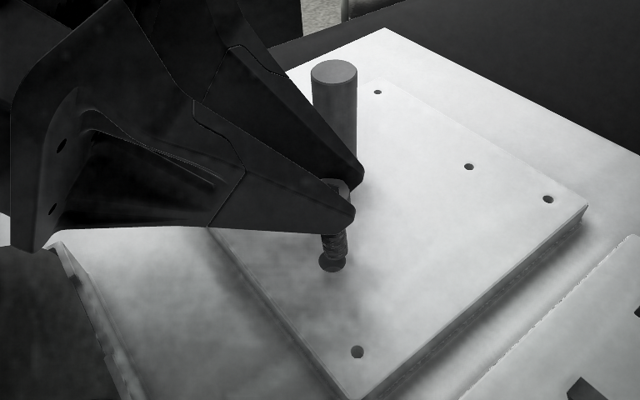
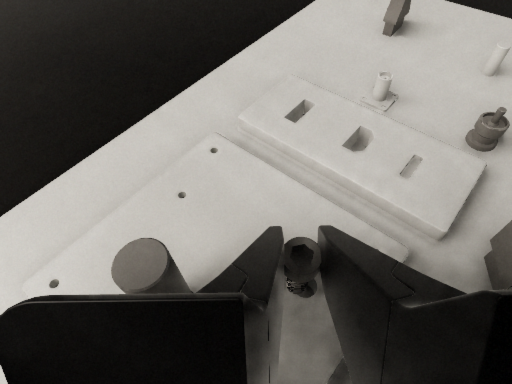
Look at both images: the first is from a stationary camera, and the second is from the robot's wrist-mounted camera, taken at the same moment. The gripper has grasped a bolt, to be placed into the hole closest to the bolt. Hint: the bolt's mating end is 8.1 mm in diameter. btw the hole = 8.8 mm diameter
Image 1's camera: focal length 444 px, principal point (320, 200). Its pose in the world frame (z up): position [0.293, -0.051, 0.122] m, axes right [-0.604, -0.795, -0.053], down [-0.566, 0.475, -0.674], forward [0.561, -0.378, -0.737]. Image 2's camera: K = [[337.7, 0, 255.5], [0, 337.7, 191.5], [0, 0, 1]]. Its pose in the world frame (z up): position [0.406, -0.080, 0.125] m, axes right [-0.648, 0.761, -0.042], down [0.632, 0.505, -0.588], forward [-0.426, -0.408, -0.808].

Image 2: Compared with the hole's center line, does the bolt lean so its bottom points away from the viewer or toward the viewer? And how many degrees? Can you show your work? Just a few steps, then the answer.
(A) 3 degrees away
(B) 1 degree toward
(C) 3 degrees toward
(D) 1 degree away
If it were straight, the bolt would be seen about 21° from end-on
It's seen about 18° from end-on
Its rear end leans 21 - 18 = 3° toward the viewer, so its bottom points away from the viewer
Answer: A
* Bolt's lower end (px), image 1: (335, 251)
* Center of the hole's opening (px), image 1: (332, 260)
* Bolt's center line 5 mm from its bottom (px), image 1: (334, 242)
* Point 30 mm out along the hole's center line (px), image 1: (328, 199)
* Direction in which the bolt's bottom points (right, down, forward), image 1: [0.11, 0.68, 0.73]
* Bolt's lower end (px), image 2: (296, 283)
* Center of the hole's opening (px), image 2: (305, 285)
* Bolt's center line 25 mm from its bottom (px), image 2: (301, 258)
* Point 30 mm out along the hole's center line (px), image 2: (312, 250)
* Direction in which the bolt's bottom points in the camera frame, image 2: [0.04, 0.54, 0.84]
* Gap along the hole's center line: 0.9 mm
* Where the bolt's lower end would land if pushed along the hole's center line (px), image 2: (296, 284)
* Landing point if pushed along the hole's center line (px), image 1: (336, 252)
